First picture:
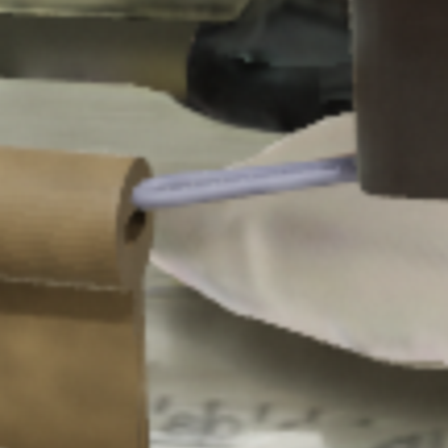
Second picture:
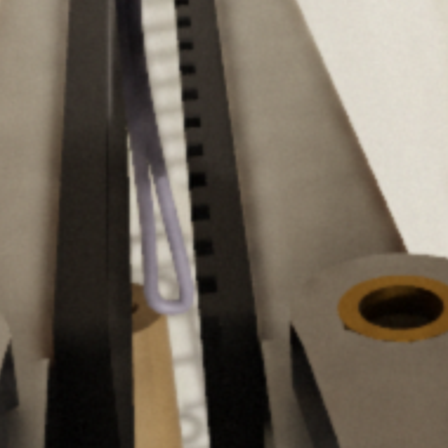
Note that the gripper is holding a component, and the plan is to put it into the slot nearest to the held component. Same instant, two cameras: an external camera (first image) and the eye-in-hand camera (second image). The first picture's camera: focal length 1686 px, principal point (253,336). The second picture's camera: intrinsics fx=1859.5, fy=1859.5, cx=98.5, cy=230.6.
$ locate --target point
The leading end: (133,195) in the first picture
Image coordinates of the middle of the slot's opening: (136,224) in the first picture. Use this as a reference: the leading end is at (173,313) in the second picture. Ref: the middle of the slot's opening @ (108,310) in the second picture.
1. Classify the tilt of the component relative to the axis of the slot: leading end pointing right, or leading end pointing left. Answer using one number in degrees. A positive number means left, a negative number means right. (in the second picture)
-1
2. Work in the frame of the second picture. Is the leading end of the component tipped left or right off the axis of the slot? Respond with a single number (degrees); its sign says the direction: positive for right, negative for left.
1
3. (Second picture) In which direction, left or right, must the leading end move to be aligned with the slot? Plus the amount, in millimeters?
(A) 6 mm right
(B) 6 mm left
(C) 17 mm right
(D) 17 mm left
B
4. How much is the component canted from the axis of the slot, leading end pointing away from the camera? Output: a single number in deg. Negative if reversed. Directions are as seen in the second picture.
11
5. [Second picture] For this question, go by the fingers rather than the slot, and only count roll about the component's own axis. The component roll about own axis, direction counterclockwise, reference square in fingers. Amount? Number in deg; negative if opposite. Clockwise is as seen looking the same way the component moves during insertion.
1
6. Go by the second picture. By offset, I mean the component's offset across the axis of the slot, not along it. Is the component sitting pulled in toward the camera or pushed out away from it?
Pulled in toward the camera, 6 mm.
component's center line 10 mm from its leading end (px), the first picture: (250,182)
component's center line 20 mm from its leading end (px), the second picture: (150,146)
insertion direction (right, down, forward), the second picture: [0.12, 0.89, 0.45]
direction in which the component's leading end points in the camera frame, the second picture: [0.13, 0.78, 0.61]
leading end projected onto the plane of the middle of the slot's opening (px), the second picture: (175,332)
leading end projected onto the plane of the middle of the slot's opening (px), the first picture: (108,192)
